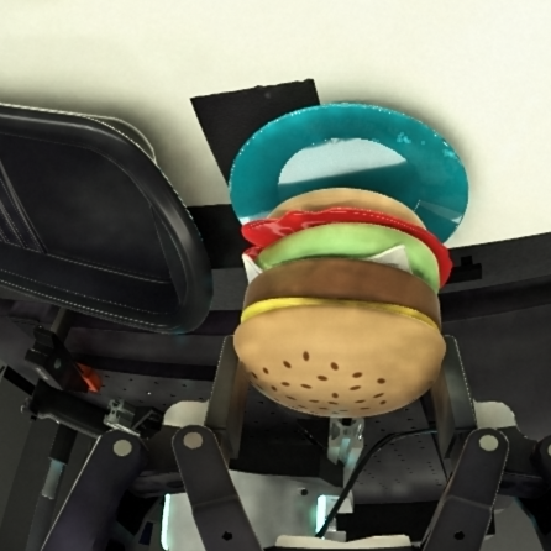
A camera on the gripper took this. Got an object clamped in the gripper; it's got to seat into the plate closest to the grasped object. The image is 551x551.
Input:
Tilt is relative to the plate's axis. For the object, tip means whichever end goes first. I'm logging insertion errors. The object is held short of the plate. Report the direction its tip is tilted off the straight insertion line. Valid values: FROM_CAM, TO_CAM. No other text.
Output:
TO_CAM
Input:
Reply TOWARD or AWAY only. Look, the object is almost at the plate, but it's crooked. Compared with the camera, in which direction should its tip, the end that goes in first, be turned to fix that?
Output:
AWAY
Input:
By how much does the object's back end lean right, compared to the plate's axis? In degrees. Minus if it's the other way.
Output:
1
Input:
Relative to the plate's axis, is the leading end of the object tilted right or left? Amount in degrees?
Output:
1° left
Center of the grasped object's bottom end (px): (344, 235)
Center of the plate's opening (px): (348, 204)
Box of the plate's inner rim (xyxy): [236, 111, 461, 270]
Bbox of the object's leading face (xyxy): [269, 185, 421, 272]
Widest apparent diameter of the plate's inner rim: 225 px
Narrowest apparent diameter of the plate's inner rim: 159 px
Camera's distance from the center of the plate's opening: 18.8 cm
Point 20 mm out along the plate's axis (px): (346, 242)
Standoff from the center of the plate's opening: 15.4 mm
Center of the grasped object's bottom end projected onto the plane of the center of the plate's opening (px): (346, 206)
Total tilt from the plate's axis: 5°
